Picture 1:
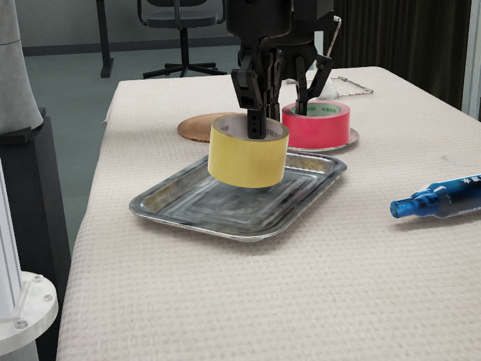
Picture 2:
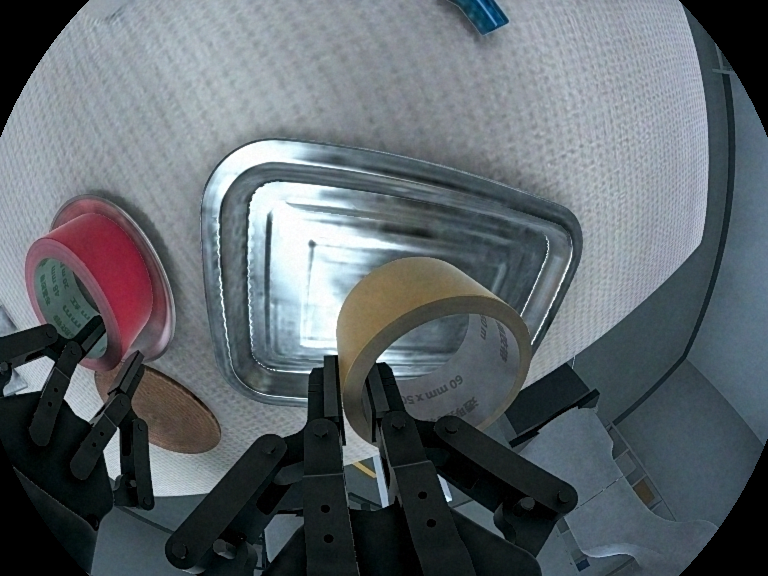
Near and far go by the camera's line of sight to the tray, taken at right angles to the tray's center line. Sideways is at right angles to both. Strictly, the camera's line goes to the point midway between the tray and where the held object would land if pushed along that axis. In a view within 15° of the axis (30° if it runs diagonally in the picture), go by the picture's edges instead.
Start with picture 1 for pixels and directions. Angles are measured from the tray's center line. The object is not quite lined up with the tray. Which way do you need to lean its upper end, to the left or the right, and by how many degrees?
To the left, 7.5°

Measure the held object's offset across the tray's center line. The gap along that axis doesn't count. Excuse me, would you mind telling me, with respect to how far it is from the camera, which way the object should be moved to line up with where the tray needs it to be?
Nearer the camera

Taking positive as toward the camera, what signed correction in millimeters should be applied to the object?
+3.0 mm

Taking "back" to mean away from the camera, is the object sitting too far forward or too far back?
too far back

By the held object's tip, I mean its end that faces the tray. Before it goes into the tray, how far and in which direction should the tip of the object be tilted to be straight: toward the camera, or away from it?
3.2° toward the camera

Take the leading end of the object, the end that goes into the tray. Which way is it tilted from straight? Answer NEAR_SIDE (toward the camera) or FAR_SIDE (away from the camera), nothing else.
FAR_SIDE

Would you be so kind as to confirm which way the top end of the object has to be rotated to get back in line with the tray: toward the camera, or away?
Away
